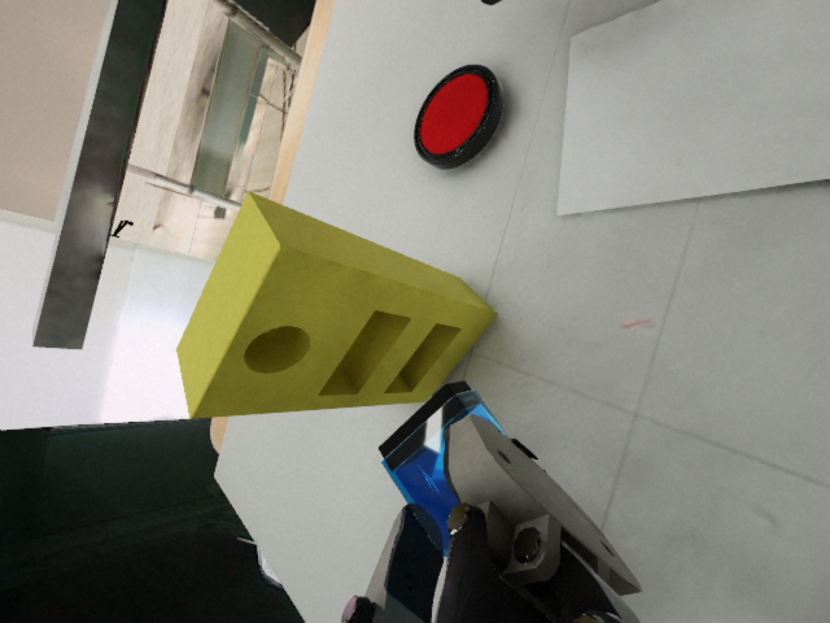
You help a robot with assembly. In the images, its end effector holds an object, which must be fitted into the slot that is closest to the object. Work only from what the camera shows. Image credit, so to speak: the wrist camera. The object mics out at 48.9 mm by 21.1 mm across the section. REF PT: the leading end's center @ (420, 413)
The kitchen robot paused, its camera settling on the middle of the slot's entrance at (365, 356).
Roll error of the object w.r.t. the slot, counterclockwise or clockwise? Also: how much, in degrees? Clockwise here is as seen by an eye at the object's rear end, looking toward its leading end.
clockwise, 2 degrees
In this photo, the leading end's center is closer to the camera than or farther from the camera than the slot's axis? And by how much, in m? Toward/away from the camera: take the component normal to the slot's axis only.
farther, 0.0134 m
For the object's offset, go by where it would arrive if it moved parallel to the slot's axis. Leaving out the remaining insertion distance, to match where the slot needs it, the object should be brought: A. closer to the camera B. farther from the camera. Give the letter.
A
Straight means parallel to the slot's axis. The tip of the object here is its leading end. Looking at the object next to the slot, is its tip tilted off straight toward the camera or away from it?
Its tip is tilted off toward the camera.
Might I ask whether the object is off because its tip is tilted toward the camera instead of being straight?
Yes
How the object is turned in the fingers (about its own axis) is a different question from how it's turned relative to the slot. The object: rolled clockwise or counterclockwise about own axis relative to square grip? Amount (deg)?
clockwise, 2 degrees
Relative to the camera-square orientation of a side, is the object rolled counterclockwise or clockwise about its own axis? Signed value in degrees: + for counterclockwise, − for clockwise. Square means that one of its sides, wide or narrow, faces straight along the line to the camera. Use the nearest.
32
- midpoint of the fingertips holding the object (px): (467, 476)
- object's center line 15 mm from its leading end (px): (439, 442)
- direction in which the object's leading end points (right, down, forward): [-0.55, -0.72, 0.43]
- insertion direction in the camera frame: [-0.53, -0.62, 0.58]
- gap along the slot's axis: 0.0329 m
